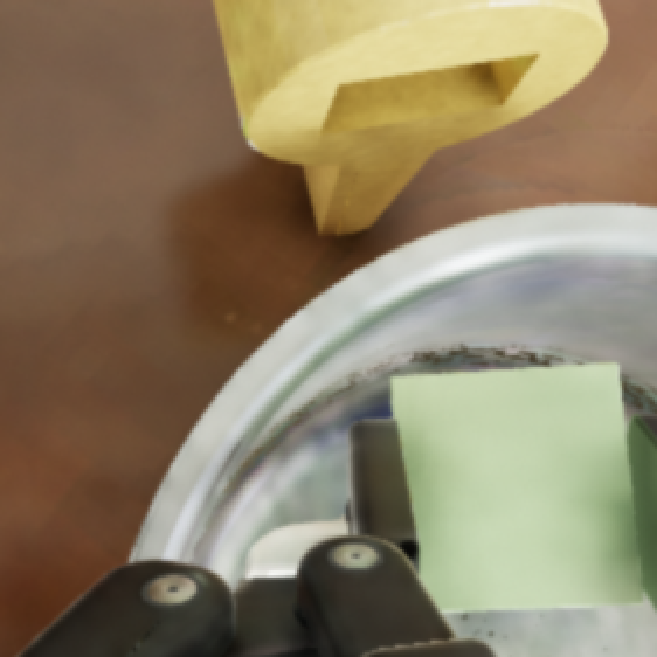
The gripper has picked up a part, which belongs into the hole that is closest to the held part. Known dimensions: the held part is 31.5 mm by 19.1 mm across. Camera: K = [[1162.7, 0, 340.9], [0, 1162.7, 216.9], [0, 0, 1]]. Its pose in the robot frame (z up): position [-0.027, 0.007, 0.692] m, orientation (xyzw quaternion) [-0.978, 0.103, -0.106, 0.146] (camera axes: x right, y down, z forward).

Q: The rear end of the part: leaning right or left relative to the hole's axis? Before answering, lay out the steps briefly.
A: Leading end at (504, 378)
30 mm back along its center line: (521, 592)
If it were straight, that would be at (562, 586)
The difference has a component of 40.4 px left
At about 7.18 px/mm, that's 40.4 / 7.18 = 5.6 mm
Its rear end leans asin(5.6 / 30) = 11° that way, so its leading end points right
=> Left

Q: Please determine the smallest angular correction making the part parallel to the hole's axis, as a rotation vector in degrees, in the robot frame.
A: [-2, 0, 11]

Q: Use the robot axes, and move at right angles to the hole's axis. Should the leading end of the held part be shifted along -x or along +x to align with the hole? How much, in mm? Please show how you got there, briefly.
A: Move right ≈ 0.0 mm, along [0.94, 0.00, 0.34]
Move farther from the camera ≈ 2.7 mm, along [0.34, 0.00, -0.94]
x: 0.0 × 0.94 + 2.7 × 0.34 = 0.9 mm
=> 0.9 mm +x

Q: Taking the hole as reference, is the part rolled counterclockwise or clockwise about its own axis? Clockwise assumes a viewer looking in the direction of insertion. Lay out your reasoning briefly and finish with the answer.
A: Across its leading end, its midline runs from (397, 385) to (613, 371)
Matched to the hole, that would run from (399, 380) to (605, 376)
So it's rolled about 19° counterclockwise
=> Counterclockwise

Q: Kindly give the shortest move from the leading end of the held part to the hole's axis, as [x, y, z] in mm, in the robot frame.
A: [1.0, 0.0, -2.5]

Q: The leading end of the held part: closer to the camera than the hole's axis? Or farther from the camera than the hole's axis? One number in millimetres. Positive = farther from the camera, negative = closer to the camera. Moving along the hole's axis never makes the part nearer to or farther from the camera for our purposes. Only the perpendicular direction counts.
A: -2.7

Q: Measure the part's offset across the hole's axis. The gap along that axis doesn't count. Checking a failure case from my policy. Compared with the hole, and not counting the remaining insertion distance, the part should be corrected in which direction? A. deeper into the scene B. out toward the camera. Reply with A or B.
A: A

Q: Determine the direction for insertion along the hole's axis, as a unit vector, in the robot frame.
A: [0.00, 1.00, 0.00]

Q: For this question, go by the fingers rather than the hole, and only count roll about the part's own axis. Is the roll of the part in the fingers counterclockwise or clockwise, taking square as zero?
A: Counterclockwise
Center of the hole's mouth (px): (426, 95)
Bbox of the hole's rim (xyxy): [318, 53, 541, 135]
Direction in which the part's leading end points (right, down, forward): [-0.04, -0.96, 0.27]
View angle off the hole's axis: 70 degrees
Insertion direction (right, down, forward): [-0.23, -0.94, 0.26]
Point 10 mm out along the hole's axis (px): (442, 153)
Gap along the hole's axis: 46.6 mm
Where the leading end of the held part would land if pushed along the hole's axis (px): (424, 90)
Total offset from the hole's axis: 2.7 mm
